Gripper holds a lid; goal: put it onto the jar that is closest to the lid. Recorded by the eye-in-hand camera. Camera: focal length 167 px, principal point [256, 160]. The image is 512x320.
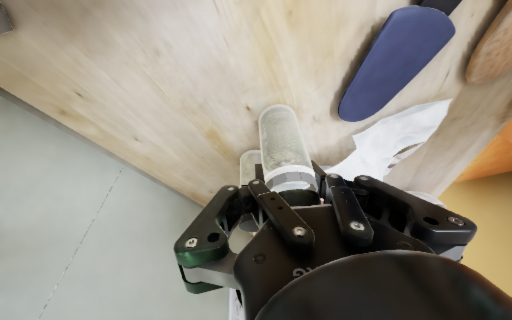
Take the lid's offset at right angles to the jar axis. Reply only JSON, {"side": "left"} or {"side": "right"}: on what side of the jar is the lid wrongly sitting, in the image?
{"side": "left"}

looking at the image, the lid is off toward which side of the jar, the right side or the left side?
the left side

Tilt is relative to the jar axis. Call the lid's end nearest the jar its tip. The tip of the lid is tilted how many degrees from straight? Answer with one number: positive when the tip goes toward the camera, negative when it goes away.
+3.3°

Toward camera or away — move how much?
7.8 mm toward the camera.
